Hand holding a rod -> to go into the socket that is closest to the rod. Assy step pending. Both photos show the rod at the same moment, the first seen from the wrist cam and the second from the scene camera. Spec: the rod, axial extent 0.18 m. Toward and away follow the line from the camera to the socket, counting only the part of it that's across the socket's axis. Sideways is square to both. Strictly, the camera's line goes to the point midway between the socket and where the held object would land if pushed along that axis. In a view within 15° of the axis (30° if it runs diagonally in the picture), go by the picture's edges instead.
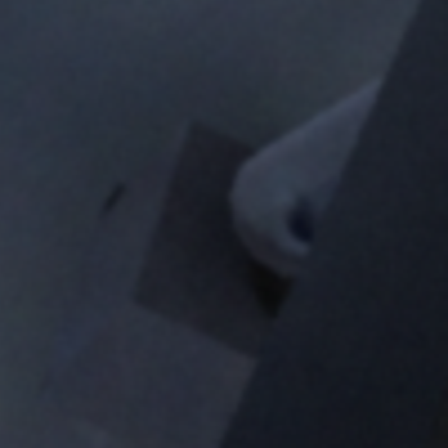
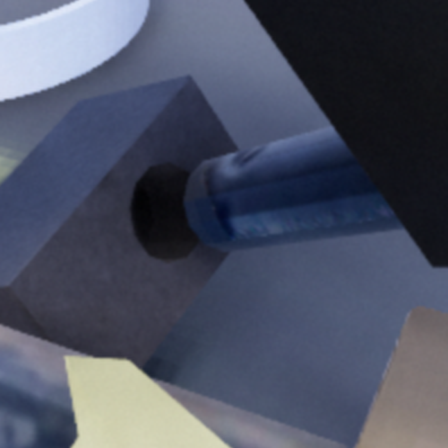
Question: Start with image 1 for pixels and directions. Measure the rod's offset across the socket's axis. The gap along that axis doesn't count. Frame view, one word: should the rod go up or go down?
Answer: down
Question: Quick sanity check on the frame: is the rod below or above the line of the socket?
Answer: Above
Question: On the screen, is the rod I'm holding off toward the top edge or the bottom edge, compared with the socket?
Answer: top
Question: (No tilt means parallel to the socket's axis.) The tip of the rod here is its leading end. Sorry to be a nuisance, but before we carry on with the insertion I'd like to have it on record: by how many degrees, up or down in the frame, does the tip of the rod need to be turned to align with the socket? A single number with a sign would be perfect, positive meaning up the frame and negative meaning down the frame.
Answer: -9°
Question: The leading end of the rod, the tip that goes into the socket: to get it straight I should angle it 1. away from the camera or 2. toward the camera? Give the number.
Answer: 2
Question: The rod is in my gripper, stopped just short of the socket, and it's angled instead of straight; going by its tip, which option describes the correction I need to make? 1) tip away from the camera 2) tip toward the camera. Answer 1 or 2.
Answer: 2
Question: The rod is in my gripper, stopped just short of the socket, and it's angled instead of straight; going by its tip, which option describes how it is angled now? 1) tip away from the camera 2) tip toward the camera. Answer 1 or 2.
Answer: 1
